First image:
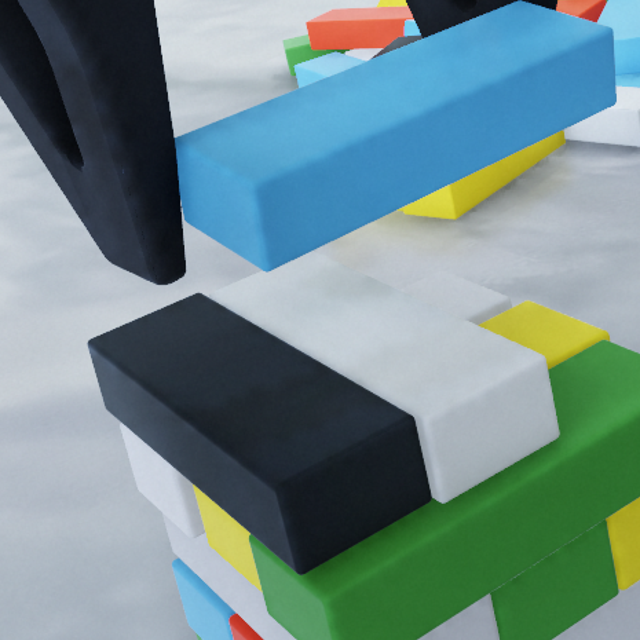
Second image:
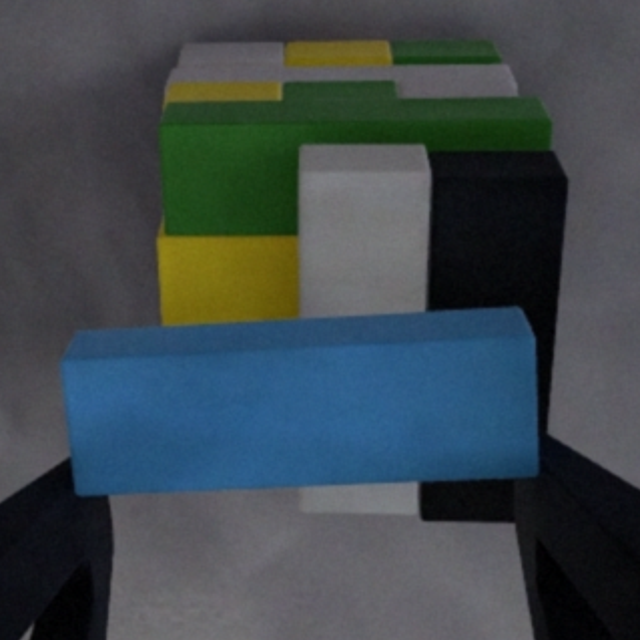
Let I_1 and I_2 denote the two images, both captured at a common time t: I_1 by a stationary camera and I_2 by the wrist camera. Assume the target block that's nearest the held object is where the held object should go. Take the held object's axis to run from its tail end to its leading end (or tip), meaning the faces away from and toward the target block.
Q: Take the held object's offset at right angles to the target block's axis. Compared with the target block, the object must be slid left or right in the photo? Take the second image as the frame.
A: Left
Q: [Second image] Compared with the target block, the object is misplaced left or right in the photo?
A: Right
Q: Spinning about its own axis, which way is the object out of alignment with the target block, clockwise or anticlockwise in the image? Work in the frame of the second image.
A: It's out anticlockwise.
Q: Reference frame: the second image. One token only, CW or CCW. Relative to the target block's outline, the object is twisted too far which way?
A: CCW
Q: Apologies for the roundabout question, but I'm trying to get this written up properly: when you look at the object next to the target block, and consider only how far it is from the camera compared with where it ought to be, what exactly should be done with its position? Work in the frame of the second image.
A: Move it farther from the camera
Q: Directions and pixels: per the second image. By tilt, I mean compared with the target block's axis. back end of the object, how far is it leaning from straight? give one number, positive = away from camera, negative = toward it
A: -9°
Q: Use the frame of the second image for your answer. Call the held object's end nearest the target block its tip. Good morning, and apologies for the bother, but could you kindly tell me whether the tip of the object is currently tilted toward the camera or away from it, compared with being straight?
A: Away
